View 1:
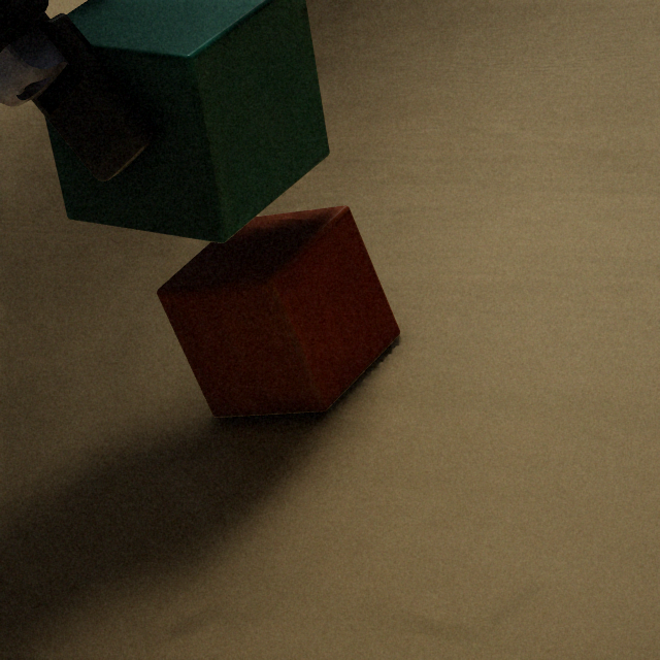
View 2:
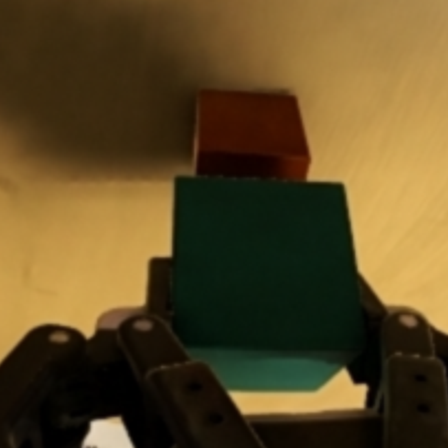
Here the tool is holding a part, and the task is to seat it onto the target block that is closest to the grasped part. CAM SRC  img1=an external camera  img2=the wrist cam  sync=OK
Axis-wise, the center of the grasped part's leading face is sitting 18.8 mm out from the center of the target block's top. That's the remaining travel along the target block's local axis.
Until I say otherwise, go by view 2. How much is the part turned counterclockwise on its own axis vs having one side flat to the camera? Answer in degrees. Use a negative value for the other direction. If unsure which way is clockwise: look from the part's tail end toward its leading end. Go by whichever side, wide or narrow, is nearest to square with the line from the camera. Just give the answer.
-9.5

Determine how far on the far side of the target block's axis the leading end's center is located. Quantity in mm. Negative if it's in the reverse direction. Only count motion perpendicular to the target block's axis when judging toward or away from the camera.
-7.2

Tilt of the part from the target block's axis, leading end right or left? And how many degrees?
0.7 degrees right

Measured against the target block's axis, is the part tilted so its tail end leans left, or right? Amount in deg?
0.7 degrees left

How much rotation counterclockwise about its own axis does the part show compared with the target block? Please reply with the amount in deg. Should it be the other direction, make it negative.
0.2

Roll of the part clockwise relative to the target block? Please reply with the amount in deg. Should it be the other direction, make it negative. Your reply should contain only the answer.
-0.2

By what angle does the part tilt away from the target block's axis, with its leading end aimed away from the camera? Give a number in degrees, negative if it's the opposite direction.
-14.3

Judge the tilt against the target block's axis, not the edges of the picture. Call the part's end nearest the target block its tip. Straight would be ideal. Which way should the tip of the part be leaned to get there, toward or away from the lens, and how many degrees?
Away from the lens, 14.3°
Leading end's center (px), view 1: [200, 187]
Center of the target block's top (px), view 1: [251, 247]
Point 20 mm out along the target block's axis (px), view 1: [221, 178]
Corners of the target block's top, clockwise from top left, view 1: [152, 291], [236, 216], [350, 202], [268, 280]
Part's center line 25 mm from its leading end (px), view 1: [182, 99]
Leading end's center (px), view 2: [250, 220]
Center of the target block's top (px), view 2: [248, 196]
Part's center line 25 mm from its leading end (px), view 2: [253, 292]
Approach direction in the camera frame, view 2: [0.12, -0.71, 0.69]
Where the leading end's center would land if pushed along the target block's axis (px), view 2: [247, 181]
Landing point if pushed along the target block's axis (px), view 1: [228, 251]

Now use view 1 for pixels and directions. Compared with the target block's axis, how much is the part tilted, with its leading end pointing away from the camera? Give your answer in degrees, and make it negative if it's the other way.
8.6

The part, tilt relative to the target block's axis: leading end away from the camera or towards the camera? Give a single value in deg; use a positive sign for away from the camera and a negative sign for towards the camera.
8.6
